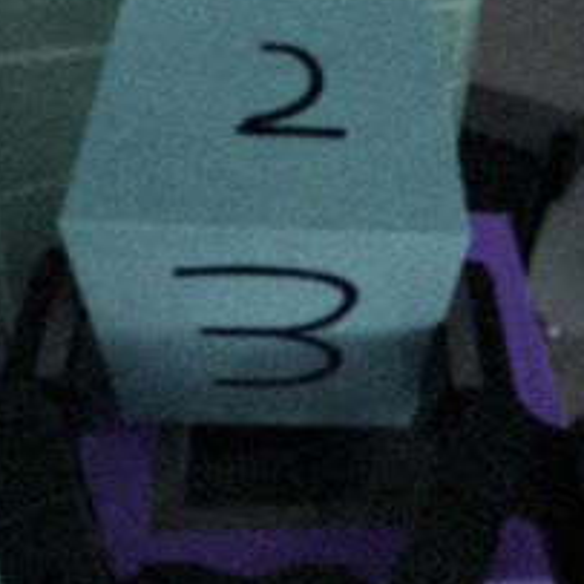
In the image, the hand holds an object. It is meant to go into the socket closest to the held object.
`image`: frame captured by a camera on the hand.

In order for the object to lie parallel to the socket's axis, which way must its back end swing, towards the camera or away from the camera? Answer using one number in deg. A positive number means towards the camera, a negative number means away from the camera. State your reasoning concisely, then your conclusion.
If it were straight, the object would be seen about 37° from end-on
It's seen about 35° from end-on
Its back end leans 37 - 35 = 2° towards the camera, so its leading end points away from the camera
So: -2

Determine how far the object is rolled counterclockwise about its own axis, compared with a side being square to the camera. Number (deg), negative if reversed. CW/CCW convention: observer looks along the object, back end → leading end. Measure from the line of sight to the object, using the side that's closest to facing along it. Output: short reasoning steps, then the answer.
Across its leading end, its midline runs from (147, 296) to (398, 302)
Square to the camera, that would run from (146, 299) to (398, 299)
So it's rolled about 2° clockwise
So: -2

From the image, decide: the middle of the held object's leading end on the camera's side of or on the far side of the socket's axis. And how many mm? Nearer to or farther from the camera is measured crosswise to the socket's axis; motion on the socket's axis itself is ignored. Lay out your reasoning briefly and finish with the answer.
Leading end at (273, 299), socket at (323, 359)
Gap along the axis ≈ 4.9 mm
Pushed straight in, it lands at (274, 310)
Its miss has a component of 48.0 px away from the camera
Scale that way ≈ 3.23 px/mm
Offset = 48.0 / 3.23 = 14.9 mm
So: far side, 14.9 mm

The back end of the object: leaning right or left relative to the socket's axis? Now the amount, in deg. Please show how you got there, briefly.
Leading end at (273, 299)
50 mm back along its center line: (274, 159)
If it were straight, that would be at (268, 153)
The difference has a component of 5.6 px right
At about 4.87 px/mm, that's 5.6 / 4.87 = 1.1 mm
Its back end leans asin(1.1 / 50) = 1° that way, so its leading end points left
So: right, 1°

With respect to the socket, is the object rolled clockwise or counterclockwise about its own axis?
clockwise

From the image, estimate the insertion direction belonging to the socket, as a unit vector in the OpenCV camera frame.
[-0.03, 0.65, 0.76]

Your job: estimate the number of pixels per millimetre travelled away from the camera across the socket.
3.4

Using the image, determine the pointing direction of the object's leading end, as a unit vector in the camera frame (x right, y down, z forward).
[-0.05, 0.62, 0.78]

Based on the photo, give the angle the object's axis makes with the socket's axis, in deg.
2°
